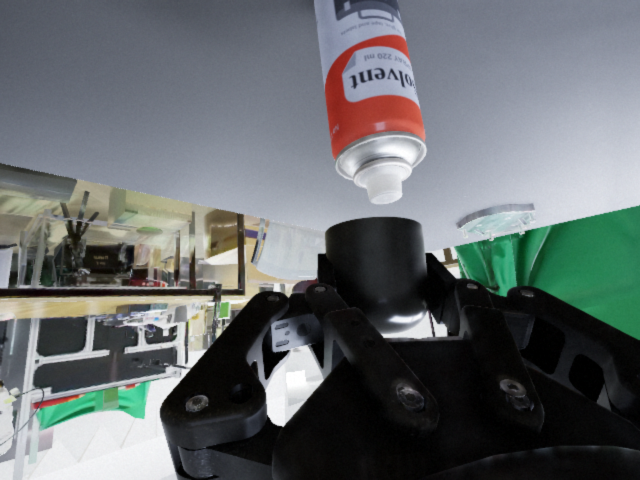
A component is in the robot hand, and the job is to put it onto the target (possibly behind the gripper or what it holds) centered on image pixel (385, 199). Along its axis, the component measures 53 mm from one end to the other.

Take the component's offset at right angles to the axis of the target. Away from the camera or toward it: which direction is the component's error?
Away from the camera.

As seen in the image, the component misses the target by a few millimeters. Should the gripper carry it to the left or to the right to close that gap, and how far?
To the right, 9.7 mm

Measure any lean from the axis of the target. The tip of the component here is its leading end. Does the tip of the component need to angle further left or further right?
Further left

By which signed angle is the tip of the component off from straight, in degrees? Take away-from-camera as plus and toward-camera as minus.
+2°

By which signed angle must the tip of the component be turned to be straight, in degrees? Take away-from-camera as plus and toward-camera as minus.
-2°
